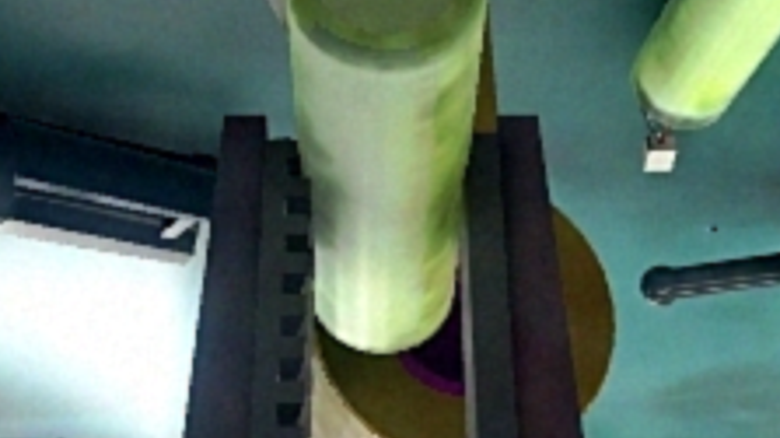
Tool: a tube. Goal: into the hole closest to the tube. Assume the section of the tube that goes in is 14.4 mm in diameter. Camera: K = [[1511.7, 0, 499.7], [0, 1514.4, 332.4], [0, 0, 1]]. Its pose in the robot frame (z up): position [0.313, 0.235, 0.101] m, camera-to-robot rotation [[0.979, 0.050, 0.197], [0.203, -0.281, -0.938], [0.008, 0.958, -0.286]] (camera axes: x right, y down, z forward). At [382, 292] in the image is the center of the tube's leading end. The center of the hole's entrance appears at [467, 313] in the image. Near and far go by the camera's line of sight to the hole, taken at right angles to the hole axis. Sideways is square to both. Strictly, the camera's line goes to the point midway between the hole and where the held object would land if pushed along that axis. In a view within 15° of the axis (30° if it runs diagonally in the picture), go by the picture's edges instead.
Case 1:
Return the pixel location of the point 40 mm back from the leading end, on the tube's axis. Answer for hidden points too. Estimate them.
[385, 67]

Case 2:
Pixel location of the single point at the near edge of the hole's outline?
[437, 376]

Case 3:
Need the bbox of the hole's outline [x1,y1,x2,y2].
[396, 245, 536, 383]

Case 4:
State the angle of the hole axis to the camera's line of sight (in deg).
20°

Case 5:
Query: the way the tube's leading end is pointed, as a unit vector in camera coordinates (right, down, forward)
[-0.08, 0.42, 0.91]

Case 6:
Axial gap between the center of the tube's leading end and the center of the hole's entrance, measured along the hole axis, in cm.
0.44 cm

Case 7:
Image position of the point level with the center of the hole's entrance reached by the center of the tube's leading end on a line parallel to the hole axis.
[377, 305]

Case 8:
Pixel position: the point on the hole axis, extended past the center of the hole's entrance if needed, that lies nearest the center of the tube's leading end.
[474, 300]

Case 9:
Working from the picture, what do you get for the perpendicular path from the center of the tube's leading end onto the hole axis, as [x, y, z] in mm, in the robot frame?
[9.5, 0.1, 0.4]

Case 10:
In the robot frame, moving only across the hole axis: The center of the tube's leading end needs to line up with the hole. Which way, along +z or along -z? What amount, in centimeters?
+z, 0.04 cm

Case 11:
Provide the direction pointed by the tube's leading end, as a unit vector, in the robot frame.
[0.12, -0.98, 0.14]

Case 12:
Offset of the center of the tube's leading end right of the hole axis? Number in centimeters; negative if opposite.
-0.89

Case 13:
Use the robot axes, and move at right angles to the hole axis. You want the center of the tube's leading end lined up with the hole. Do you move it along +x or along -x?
+x

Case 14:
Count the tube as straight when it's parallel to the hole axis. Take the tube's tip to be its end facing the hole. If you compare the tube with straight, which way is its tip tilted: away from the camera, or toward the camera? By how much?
Toward the camera, 5 degrees

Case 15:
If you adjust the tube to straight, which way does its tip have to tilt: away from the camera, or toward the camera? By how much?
Away from the camera, 5 degrees

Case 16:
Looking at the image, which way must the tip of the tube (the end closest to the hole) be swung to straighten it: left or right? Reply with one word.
left

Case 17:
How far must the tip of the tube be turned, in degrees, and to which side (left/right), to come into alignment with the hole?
9 degrees, left
